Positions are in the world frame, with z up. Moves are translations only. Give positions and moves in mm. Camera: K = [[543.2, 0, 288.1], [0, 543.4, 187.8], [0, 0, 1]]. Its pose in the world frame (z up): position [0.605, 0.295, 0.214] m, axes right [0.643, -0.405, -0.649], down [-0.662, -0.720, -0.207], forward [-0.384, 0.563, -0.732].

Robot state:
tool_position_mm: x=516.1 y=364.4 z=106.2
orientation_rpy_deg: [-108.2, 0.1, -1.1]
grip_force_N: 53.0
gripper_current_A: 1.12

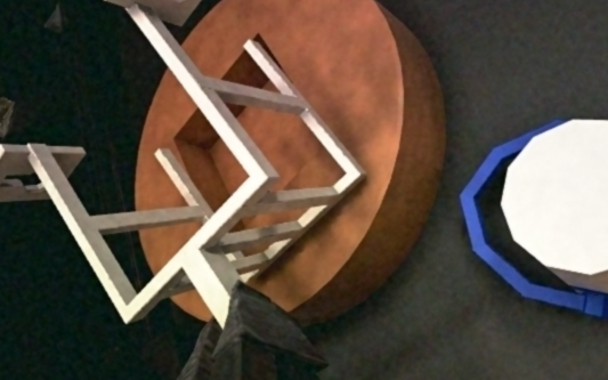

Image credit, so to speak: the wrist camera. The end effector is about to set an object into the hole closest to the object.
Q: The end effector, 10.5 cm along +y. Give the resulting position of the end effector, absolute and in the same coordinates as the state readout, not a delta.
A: x=516.1 y=469.4 z=106.2
